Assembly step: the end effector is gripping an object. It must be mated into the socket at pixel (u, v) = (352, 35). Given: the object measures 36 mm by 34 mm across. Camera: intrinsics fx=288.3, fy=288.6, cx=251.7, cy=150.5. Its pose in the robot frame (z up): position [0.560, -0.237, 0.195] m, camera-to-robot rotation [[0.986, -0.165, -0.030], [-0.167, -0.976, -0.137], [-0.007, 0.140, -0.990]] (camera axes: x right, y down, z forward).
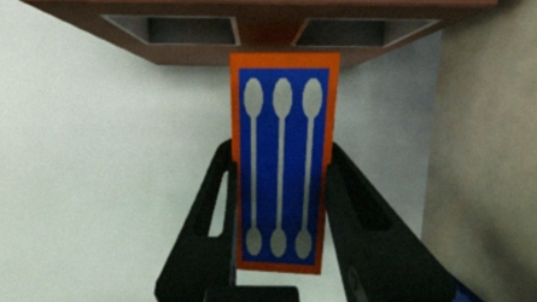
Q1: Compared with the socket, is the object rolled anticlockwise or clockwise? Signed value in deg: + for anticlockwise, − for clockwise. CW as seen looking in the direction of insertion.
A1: 5

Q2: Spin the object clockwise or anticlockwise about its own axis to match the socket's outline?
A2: Clockwise

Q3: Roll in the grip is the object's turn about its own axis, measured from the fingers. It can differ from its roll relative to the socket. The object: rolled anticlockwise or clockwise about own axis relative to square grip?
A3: Anticlockwise

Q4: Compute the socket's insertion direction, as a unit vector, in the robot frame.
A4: [0.18, 0.98, 0.00]

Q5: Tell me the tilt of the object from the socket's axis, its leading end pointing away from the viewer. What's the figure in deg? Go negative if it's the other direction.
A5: -10

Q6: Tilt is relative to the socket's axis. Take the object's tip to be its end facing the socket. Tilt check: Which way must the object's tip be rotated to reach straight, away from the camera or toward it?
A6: The tip must be rotated 10° away from the camera.

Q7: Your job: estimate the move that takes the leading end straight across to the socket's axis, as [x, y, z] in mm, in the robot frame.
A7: [24.7, -4.6, 2.0]

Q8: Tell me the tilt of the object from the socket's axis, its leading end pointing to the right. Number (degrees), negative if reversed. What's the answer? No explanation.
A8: 1

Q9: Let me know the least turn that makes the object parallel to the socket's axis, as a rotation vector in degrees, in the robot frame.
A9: [-10, 2, -1]

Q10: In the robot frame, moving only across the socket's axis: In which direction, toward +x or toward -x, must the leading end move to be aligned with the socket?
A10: +x

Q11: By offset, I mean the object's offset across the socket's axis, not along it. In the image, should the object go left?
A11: No

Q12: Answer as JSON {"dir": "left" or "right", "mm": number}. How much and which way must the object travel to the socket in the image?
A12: {"dir": "right", "mm": 25.0}
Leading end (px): (283, 52)
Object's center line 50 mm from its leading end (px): (280, 174)
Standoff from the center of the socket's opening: 6.1 mm
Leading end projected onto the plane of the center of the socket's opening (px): (284, 35)
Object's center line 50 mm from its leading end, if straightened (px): (280, 180)
